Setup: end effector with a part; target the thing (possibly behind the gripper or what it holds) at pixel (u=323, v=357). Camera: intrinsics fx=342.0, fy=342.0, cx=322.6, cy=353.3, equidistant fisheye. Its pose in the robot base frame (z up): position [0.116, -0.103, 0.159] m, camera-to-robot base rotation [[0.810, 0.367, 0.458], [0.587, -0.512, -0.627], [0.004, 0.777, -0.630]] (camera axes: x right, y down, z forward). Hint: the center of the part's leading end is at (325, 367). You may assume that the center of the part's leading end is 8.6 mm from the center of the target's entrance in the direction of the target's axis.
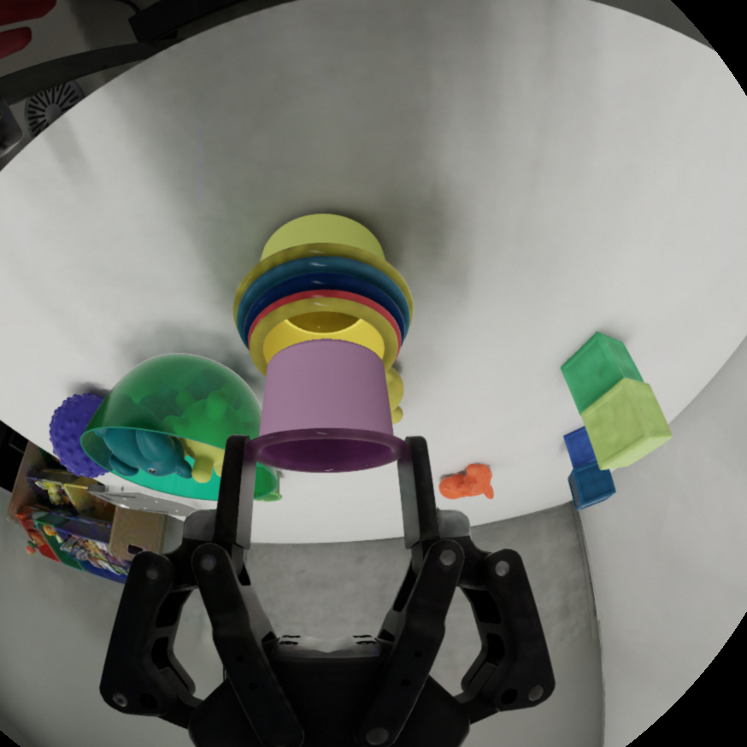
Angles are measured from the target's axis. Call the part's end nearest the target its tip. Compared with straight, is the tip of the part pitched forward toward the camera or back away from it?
The tip is pitched forward toward the camera.
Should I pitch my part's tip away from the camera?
Yes.
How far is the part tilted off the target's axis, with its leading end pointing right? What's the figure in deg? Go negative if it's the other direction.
0
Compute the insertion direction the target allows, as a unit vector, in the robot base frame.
[0.00, 0.00, -1.00]
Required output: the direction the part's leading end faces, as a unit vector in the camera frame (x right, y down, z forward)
[0.00, -0.86, 0.51]
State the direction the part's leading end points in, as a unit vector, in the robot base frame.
[-0.08, 0.11, -0.99]
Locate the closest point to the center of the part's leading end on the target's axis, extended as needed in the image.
(323, 373)
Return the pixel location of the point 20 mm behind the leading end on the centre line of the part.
(326, 412)
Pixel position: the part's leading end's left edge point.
(270, 367)
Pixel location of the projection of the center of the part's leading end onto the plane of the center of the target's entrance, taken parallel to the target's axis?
(325, 351)
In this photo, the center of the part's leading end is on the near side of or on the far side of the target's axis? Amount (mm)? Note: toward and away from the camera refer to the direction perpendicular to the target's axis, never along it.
4 mm to the near side
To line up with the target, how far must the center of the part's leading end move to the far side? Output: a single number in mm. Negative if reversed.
+4
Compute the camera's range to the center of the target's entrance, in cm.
15.0 cm
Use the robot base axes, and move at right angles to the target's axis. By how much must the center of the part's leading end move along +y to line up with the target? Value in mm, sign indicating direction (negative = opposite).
-4
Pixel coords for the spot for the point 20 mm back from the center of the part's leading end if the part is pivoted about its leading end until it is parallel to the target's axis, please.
(326, 409)
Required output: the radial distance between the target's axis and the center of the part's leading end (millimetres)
4
